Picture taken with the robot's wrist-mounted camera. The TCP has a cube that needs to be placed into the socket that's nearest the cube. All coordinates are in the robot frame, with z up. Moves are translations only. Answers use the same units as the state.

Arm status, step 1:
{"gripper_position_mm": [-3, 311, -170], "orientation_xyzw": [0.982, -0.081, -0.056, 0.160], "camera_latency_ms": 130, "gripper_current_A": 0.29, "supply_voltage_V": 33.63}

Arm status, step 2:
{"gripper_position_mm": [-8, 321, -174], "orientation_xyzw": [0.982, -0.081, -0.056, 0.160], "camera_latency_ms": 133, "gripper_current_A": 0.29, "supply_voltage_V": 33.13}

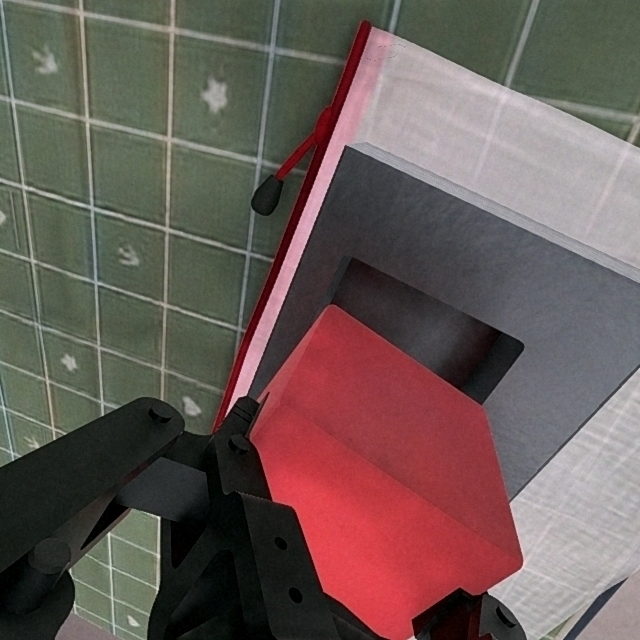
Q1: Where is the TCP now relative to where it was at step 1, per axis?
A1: [-5, 10, -4]
